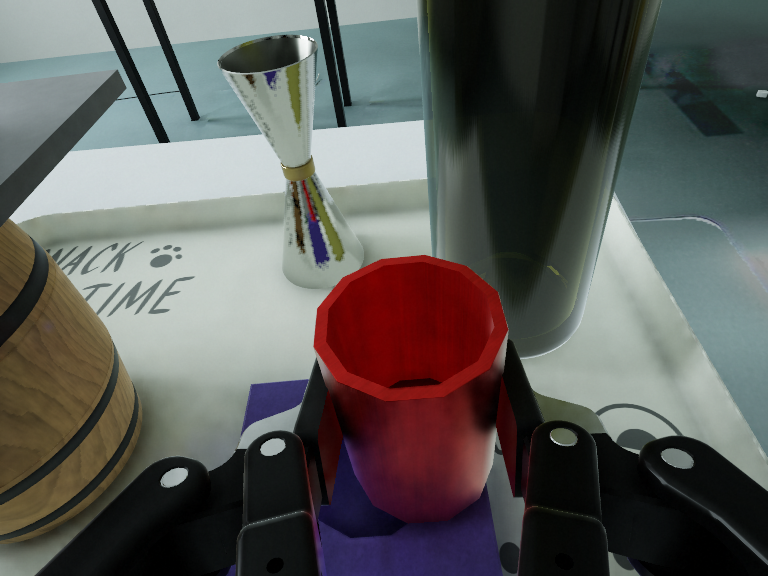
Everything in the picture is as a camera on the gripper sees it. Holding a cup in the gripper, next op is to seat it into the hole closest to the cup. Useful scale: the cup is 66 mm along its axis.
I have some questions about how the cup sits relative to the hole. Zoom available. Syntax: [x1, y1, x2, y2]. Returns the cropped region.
[230, 126, 680, 576]
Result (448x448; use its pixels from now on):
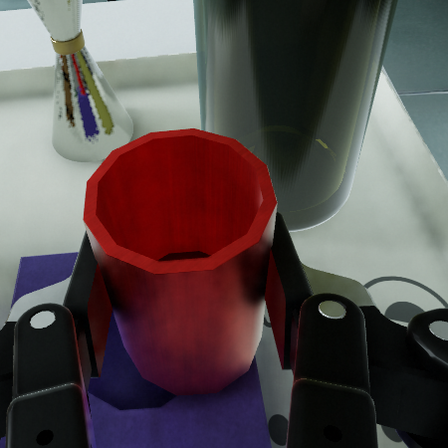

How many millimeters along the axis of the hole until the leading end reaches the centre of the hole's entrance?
0.6 mm

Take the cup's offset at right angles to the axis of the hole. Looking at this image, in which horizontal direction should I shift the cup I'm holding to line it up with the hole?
To the left.

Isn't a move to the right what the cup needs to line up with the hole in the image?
No

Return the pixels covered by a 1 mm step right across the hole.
3.1

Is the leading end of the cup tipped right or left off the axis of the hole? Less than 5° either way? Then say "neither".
neither

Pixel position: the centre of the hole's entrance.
[139, 336]

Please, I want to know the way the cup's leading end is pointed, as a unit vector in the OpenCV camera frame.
[0.10, 0.71, 0.70]

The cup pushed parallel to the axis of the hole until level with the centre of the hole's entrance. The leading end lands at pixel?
[191, 325]

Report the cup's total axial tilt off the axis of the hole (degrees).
1°

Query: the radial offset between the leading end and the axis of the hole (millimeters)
17.3 mm
